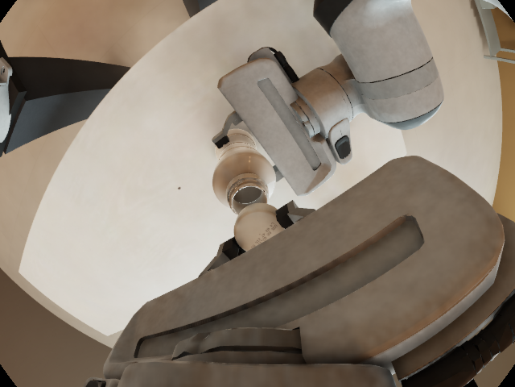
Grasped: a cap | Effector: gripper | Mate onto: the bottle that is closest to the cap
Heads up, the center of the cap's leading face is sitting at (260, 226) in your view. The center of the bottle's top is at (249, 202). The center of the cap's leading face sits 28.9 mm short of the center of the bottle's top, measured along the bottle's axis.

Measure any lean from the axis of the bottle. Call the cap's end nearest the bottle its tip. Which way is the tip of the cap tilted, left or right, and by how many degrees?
Right, 10 degrees
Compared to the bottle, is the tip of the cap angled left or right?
Right.
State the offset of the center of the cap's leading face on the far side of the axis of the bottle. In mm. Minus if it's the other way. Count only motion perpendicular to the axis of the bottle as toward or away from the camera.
6.0
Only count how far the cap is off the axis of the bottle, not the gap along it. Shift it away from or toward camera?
Toward
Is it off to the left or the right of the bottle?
right
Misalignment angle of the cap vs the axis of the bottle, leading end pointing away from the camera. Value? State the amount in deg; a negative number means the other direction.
14
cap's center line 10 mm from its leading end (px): (259, 232)
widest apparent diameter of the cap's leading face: 50 px
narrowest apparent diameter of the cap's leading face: 45 px
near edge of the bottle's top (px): (244, 185)
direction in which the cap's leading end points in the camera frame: [0.07, -0.29, 0.95]
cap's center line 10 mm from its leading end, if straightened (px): (262, 234)
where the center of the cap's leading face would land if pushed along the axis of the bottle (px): (254, 206)
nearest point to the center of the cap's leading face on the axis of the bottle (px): (254, 221)
